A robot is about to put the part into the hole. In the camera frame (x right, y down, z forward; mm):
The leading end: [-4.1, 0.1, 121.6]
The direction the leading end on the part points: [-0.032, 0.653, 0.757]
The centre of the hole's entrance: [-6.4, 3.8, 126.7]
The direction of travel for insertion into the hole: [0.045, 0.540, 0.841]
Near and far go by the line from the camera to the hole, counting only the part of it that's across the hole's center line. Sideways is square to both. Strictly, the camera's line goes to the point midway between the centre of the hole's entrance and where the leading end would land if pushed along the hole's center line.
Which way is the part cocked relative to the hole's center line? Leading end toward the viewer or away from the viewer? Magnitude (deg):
toward, 7 deg
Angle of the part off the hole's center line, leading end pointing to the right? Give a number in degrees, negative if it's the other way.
-6
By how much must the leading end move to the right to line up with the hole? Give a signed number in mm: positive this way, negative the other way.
-2.6
